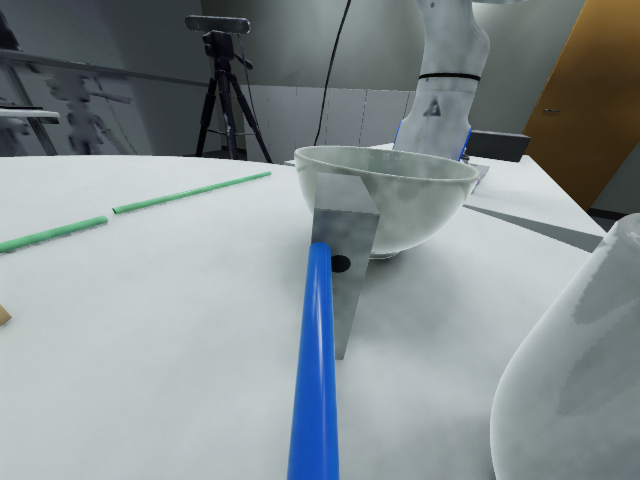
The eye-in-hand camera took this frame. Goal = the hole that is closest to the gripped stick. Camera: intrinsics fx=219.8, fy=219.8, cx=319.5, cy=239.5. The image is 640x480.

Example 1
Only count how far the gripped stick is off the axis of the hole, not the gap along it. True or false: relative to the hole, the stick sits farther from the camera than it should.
False
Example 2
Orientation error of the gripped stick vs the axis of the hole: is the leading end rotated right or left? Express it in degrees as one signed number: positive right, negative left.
0.8
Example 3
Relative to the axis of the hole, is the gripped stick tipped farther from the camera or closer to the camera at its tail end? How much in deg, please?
farther, 4.8°
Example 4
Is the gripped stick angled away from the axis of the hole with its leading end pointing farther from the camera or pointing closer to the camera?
closer
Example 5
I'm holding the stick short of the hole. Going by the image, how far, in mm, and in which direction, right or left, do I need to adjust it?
7 mm, right
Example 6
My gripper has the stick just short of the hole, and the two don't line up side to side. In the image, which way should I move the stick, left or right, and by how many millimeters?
Right, 7 mm
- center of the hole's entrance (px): (338, 264)
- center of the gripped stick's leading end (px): (319, 250)
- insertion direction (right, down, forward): [0.02, -0.50, 0.86]
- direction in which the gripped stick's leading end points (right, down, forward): [0.02, -0.58, 0.82]
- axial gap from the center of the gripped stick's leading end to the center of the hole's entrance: 3 mm
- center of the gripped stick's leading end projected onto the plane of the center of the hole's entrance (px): (319, 245)
